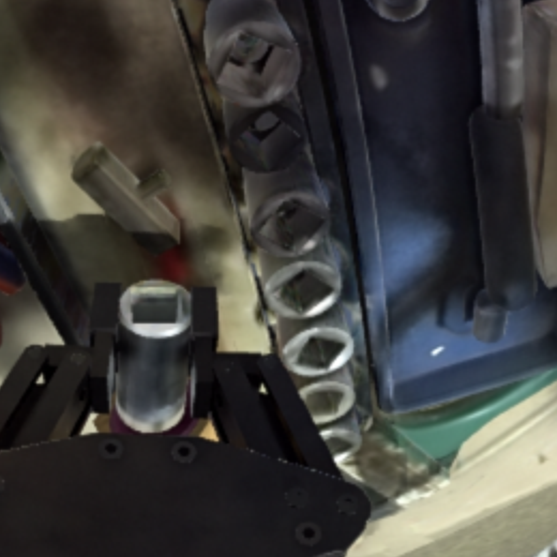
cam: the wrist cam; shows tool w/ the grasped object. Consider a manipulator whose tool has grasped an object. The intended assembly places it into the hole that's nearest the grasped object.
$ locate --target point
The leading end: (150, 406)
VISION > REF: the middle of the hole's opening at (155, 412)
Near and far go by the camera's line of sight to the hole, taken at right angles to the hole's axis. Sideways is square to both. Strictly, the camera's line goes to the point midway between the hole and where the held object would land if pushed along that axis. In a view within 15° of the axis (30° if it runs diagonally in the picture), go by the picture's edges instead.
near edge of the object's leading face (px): (164, 432)
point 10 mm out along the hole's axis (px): (143, 393)
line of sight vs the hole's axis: 41°
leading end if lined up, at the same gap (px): (151, 405)
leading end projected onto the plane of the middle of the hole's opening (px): (154, 413)
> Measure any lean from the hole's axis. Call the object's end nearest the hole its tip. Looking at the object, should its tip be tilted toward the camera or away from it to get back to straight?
toward
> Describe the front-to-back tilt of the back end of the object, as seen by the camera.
Leaning toward the camera
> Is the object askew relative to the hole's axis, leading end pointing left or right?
left
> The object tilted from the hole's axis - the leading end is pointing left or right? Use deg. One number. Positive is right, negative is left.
-19
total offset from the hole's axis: 0 mm
